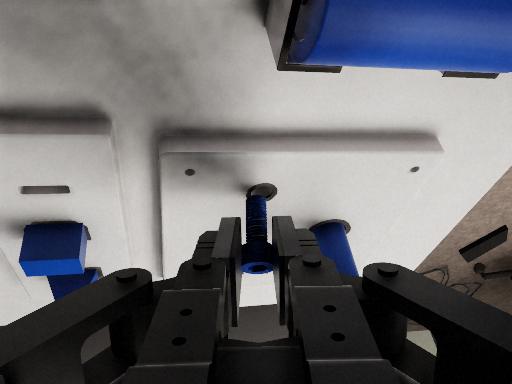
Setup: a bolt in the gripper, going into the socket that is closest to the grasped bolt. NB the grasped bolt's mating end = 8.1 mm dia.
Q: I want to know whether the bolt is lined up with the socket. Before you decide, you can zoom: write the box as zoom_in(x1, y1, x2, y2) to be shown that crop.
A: zoom_in(190, 160, 300, 270)
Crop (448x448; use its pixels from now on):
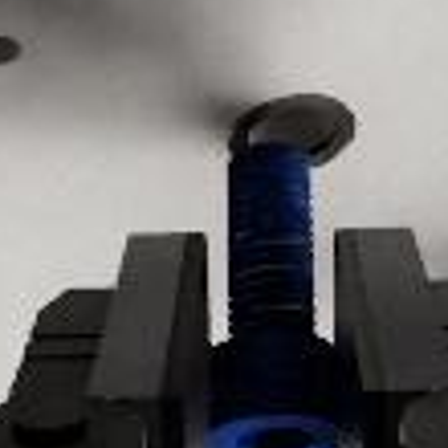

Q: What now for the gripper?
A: Tilt the bolt's tail end 8 degrees to the right and 5 degrees toward the viewer, pivoting on its leading end. Move the bolt 3 mm to the right and 2 mm away from the viewer. Then guide it straight in.

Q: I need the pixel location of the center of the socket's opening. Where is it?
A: [292, 135]

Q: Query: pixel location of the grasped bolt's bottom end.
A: [268, 160]

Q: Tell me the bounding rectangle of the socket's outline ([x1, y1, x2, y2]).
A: [248, 107, 337, 162]

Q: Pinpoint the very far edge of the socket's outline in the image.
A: [297, 161]

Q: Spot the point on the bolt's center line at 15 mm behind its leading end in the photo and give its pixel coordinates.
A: [271, 303]

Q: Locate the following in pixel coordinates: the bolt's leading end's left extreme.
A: [225, 163]

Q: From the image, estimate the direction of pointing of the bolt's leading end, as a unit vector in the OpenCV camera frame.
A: [-0.02, -0.86, 0.51]

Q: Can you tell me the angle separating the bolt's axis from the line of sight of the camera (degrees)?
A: 60

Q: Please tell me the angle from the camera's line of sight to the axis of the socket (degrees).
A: 54

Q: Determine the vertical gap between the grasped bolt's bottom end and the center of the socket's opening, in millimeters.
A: 4

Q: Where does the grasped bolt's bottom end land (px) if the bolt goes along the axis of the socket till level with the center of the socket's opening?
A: [262, 129]

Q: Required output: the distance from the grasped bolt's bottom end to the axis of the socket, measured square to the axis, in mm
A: 3
